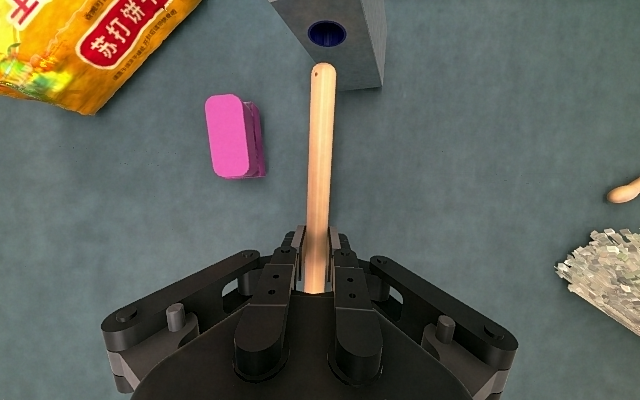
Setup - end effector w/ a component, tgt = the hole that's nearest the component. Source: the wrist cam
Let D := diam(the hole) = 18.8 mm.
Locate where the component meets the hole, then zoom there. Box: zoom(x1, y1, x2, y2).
zoom(240, 0, 440, 200)
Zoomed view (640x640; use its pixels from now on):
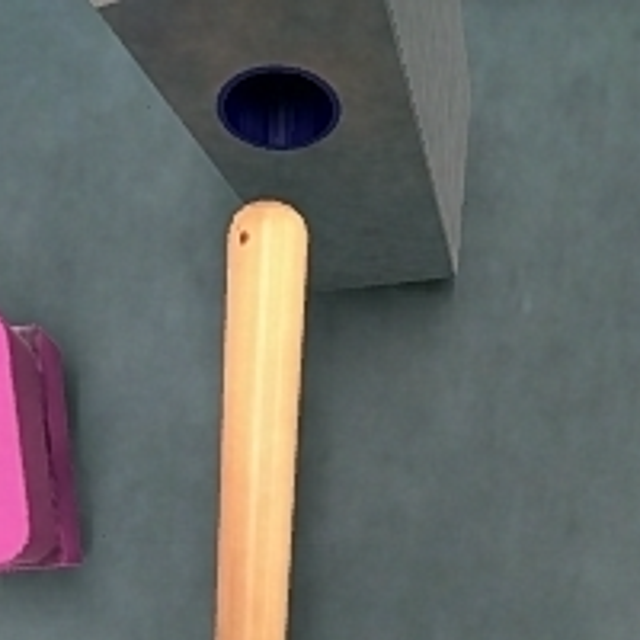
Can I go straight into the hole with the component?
Not yet. Swing the component's rear end 7° towards the camera, pivoting on its leading end. Shift the component 0.0090 m towards the camera. Then guide it straight in.
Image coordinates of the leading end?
[269, 206]
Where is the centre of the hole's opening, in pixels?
[278, 111]
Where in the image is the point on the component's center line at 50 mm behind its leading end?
[257, 479]
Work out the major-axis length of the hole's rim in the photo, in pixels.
109 px
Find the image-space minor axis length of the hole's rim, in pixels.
73 px
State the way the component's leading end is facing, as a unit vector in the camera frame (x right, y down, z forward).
[0.05, -0.97, -0.23]
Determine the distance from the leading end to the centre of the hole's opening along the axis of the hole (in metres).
0.0109 m
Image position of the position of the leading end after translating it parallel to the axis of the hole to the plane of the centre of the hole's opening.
[272, 143]
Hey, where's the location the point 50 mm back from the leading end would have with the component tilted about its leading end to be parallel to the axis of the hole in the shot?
[256, 477]
